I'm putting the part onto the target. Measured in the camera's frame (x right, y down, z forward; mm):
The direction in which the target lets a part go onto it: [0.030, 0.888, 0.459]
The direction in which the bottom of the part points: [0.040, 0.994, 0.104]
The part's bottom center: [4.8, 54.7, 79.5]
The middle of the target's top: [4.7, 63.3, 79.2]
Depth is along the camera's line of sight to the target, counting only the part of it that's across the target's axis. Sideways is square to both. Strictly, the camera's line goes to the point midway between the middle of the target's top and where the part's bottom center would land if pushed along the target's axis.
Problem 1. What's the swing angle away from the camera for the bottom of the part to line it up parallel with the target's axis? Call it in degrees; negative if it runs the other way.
21.3
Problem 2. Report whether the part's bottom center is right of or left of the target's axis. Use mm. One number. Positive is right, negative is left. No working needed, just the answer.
0.1
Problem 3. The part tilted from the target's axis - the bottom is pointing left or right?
right
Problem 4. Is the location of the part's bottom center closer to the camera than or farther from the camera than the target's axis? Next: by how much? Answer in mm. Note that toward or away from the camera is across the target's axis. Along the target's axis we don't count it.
farther, 4.2 mm
